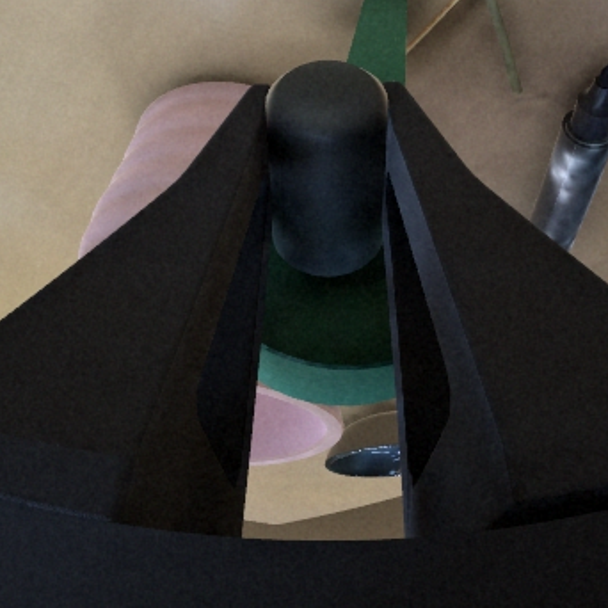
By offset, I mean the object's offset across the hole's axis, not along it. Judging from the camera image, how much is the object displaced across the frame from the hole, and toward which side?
3.6 mm toward the left
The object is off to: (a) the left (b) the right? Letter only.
a
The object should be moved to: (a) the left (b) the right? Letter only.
b
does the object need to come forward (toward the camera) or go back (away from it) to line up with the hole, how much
back, 3.5 mm
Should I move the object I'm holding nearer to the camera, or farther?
I should move it farther.
